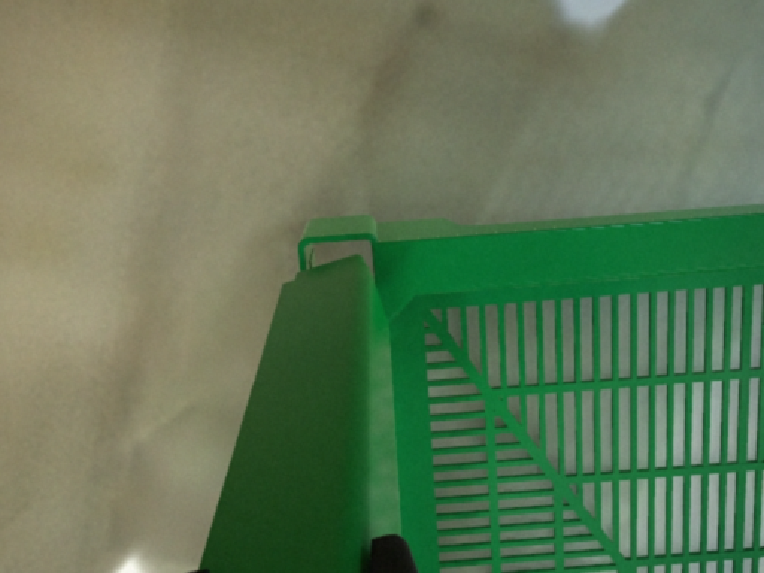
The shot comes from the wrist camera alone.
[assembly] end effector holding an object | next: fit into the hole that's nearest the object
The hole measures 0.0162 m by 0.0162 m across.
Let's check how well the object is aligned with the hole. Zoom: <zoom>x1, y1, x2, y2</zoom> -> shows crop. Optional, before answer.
<zoom>230, 190, 470, 430</zoom>
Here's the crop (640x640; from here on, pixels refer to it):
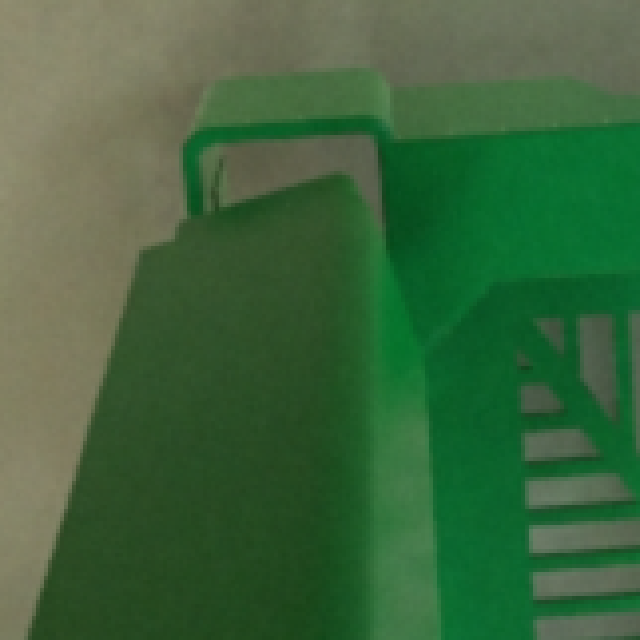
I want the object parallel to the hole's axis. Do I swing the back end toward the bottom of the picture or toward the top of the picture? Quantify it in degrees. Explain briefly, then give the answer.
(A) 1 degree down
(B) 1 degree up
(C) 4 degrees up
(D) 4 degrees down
Leading end at x=293, y=274
50 mm back along its center line: x=269, y=525
If it were straight, that would be at x=272, y=471
The difference has a component of 54.2 px toward the bottom of the picture
At about 14.2 px/mm, that's 54.2 / 14.2 = 3.8 mm
Its back end leans asin(3.8 / 50) = 4° that way, so its leading end points toward the top of the picture
Final answer: C
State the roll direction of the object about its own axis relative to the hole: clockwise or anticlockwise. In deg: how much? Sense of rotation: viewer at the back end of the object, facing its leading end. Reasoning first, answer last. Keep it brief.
Across its leading end, its midline runs from x=208, y=300 to x=378, y=248
Matched to the hole, that would run from x=204, y=281 to x=382, y=268
So it's rolled about 14° anticlockwise
Final answer: anticlockwise, 14 degrees
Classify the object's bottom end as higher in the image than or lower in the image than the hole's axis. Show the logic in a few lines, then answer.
Leading end at x=293, y=274, hole at x=294, y=226
Gap along the axis ≈ 7.2 mm
Pushed straight in, it lands at x=295, y=254
Its miss has a component of 28.0 px toward the bottom of the picture
Scale that way ≈ 10.76 px/mm
Offset = 28.0 / 10.76 = 2.6 mm
Final answer: lower
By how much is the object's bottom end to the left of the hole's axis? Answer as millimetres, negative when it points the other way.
0.0
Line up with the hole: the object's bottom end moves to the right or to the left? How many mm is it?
0.0 mm
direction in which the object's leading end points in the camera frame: [-0.01, -0.33, 0.95]
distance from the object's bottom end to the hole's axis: 2.6 mm
